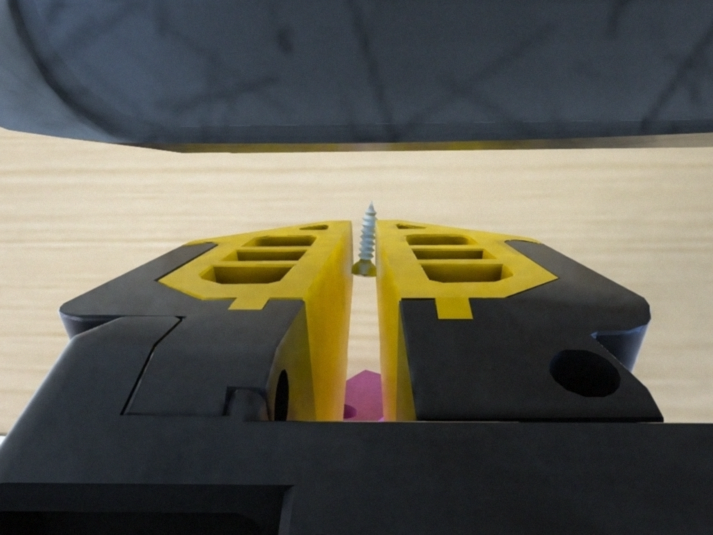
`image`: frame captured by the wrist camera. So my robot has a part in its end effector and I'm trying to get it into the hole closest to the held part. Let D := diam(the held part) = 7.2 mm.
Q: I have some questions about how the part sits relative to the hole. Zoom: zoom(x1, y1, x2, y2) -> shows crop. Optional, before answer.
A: zoom(170, 180, 480, 490)
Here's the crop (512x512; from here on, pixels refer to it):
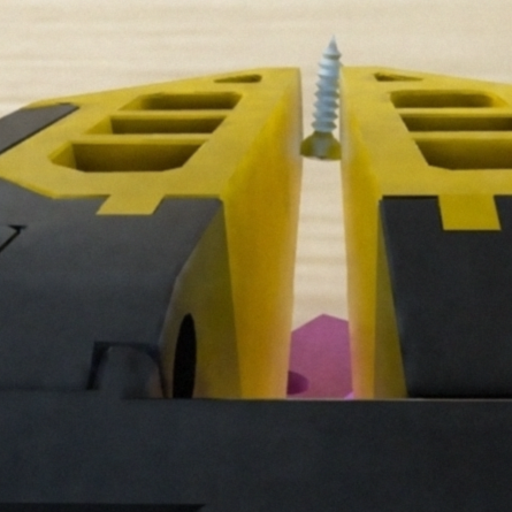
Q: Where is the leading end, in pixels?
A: [320, 158]
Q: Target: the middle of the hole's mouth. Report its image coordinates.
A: [280, 381]
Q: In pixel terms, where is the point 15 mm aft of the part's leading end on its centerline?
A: [332, 45]
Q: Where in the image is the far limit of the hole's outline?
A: [282, 369]
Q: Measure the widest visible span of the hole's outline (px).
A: 59 px
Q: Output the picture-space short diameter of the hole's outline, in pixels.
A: 25 px
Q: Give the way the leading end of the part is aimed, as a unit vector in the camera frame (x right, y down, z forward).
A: [-0.11, 0.98, 0.17]
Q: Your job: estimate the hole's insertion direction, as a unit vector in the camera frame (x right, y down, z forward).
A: [-0.12, 0.98, 0.17]
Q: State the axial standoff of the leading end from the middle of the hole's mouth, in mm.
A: 29.5 mm
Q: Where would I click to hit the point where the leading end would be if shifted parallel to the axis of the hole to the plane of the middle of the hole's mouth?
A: [294, 368]
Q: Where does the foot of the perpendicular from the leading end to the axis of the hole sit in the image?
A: [307, 163]
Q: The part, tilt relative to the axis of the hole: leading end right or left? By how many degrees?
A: Right, 1°
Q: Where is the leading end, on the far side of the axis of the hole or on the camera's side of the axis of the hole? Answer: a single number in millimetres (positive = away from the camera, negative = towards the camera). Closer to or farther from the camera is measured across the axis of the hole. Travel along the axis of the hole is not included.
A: 4.9
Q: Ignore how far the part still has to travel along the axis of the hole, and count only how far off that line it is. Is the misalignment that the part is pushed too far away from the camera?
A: Yes
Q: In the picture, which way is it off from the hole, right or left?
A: right
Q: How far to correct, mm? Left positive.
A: 1.5 mm
